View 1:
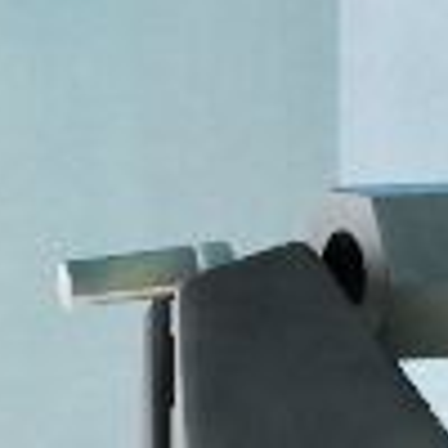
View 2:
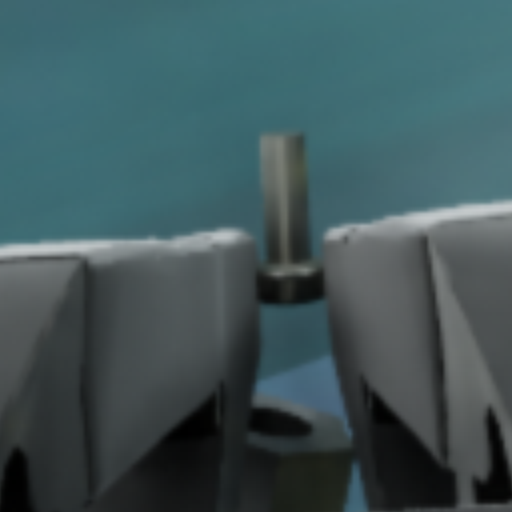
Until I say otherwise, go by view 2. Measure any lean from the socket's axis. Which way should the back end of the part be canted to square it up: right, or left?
It should be canted right.
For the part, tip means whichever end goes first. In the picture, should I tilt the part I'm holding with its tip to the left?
Yes
